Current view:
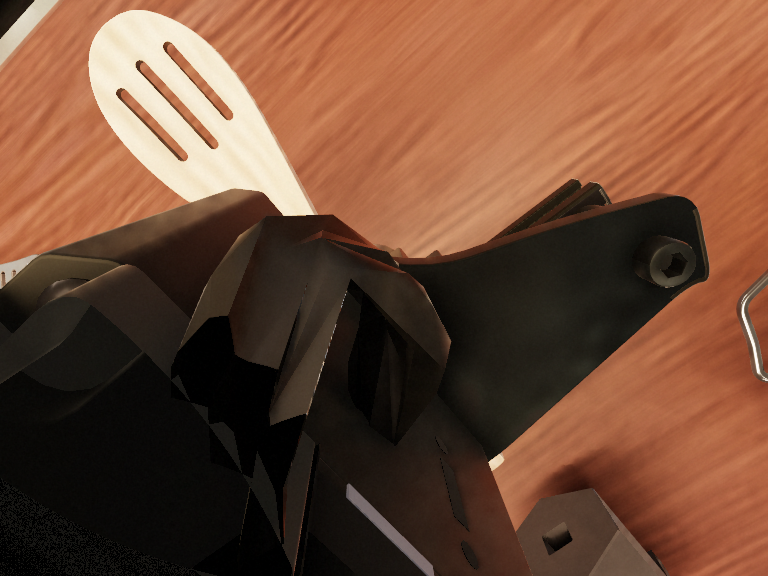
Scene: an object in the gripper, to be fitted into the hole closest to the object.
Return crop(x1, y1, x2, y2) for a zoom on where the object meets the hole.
crop(450, 396, 630, 576)
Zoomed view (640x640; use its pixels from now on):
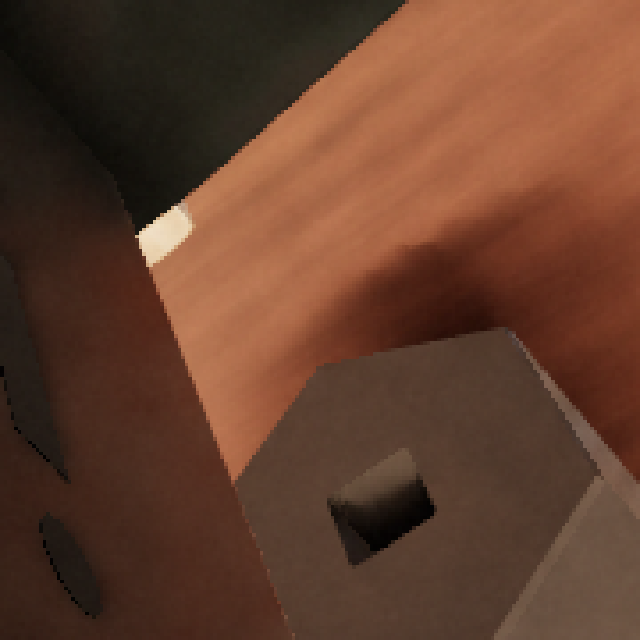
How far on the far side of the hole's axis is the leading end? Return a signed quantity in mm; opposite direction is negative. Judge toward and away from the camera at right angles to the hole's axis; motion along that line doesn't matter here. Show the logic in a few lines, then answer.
Leading end at (159, 232), hole at (379, 505)
Gap along the axis ≈ 24.7 mm
Pushed straight in, it lands at (350, 455)
Its miss has a component of 56.7 px to the far side
Scale that way ≈ 9.03 px/mm
Offset = 56.7 / 9.03 = 6.3 mm
=> 6.3
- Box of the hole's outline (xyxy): [325, 445, 437, 569]
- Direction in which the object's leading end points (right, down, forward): [0.64, 0.74, 0.21]
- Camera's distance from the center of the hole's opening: 15.1 cm
